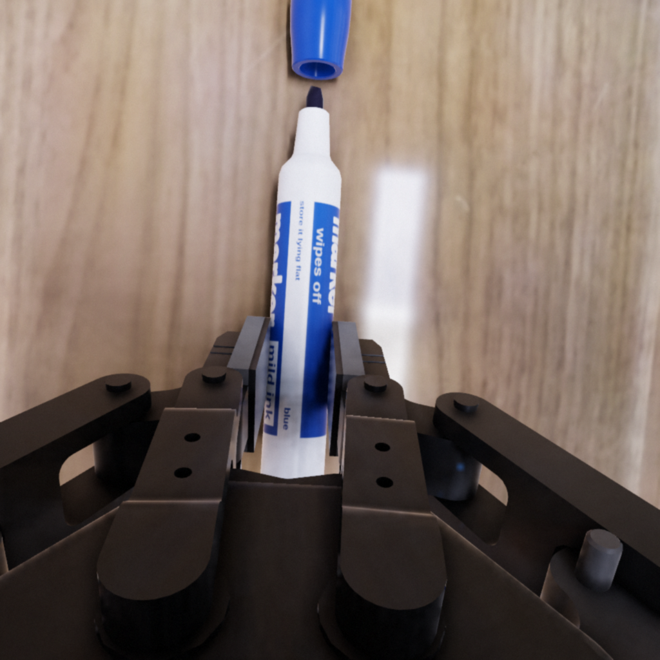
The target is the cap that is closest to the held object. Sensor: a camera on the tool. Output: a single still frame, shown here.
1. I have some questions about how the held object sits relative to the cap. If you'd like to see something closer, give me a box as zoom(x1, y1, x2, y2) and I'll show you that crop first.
zoom(220, 0, 420, 200)
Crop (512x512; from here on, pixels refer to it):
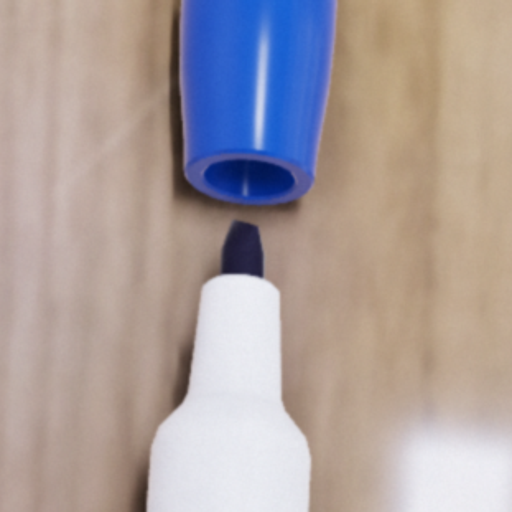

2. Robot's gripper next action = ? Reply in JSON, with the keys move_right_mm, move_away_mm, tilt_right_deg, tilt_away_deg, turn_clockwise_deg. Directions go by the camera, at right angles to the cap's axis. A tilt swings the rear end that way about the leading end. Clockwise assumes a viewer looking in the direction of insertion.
{"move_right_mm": 0.8, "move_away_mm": 5.8, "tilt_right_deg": 0, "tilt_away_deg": 4, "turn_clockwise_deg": 0}
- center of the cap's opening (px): (249, 180)
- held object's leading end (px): (240, 215)
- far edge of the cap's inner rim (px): (248, 198)
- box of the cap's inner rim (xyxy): [204, 160, 294, 198]
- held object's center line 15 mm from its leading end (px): (232, 347)
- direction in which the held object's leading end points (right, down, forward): [0.06, -1.00, 0.01]
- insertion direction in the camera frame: [0.06, -1.00, -0.06]
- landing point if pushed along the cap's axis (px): (243, 158)
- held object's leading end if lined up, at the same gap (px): (246, 234)
